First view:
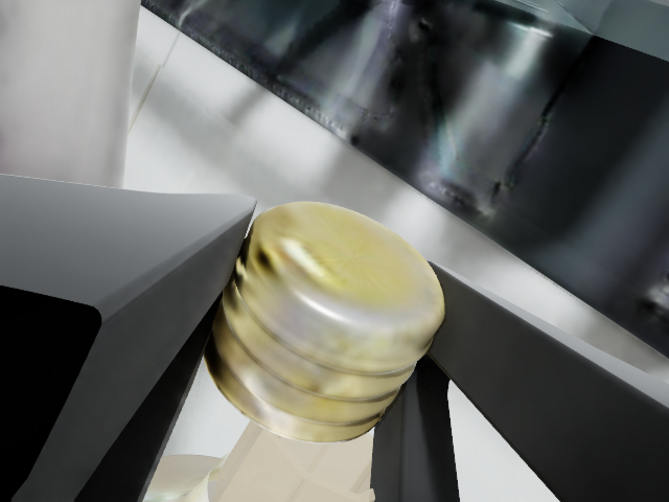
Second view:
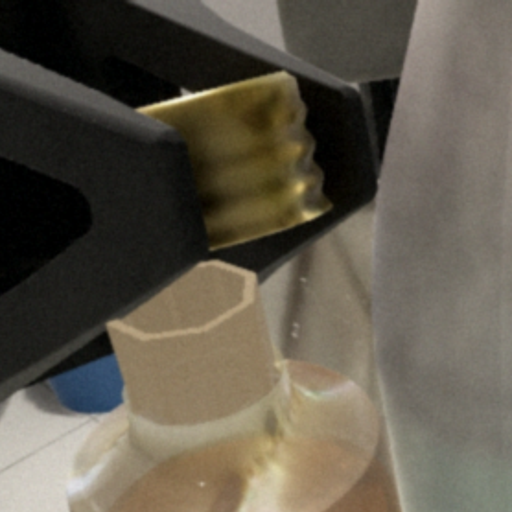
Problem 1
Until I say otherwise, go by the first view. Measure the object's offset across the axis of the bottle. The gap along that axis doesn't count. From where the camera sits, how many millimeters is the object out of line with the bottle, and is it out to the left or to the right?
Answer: 9.1 mm, to the left

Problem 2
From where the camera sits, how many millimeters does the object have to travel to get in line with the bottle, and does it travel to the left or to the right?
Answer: 9.1 mm, to the right

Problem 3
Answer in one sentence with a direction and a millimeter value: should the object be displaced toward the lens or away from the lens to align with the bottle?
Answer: It should be displaced 0.6 mm toward the lens.

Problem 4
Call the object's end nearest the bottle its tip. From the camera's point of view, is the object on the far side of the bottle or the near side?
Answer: The far side

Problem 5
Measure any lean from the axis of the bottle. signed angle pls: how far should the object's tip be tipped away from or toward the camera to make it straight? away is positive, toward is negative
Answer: -17°

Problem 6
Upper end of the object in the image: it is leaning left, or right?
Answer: left
